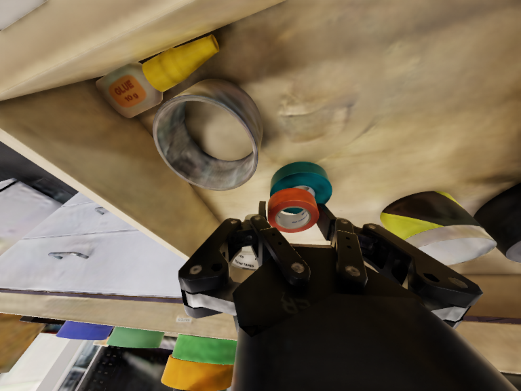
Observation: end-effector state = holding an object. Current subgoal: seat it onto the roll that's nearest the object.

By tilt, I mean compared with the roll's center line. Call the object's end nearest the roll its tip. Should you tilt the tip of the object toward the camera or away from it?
toward
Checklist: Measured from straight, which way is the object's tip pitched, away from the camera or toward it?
The tip is pitched 4° away from the camera.
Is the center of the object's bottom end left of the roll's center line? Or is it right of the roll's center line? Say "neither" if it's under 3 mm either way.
Left
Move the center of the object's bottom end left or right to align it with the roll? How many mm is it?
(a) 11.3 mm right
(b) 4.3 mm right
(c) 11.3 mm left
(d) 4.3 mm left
a
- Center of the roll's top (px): (300, 196)
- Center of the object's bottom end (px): (291, 205)
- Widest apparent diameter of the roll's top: 63 px
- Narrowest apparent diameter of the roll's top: 41 px
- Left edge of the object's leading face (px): (268, 208)
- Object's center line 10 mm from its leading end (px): (291, 212)
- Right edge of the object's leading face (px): (315, 202)
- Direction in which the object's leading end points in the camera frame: [0.05, -0.67, 0.74]
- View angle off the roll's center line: 48°
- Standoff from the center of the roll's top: 16.8 mm
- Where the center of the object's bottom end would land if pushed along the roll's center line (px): (290, 194)
